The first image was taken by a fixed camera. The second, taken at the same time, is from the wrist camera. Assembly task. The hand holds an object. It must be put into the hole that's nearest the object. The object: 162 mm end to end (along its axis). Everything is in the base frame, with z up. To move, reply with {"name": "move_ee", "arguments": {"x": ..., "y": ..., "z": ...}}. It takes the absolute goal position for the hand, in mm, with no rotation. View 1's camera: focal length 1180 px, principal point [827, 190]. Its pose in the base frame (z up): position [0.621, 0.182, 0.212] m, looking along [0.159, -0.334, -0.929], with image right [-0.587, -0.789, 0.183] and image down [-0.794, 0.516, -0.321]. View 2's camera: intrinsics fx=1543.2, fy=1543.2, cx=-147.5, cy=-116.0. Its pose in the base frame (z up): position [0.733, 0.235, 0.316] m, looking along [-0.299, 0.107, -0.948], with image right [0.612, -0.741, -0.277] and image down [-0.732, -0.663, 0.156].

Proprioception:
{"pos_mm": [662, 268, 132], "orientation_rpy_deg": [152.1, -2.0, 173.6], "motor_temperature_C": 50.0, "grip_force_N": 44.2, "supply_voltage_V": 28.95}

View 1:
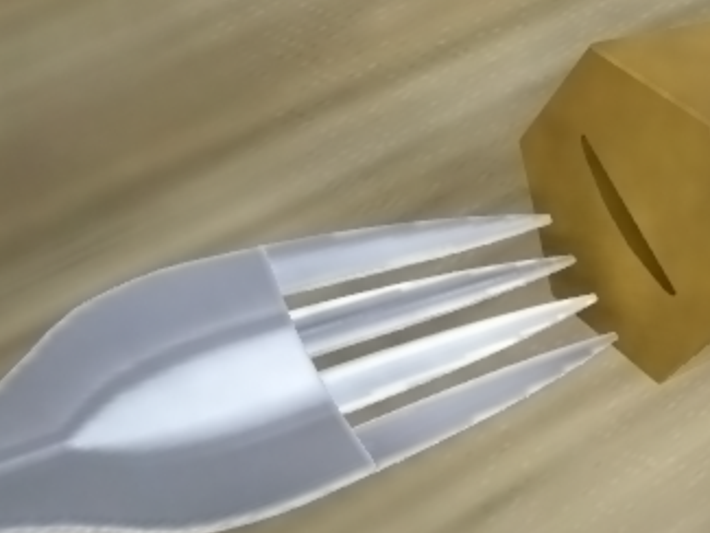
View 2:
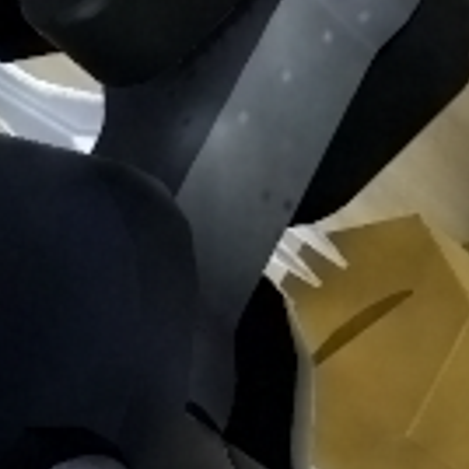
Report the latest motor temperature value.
50.0 C
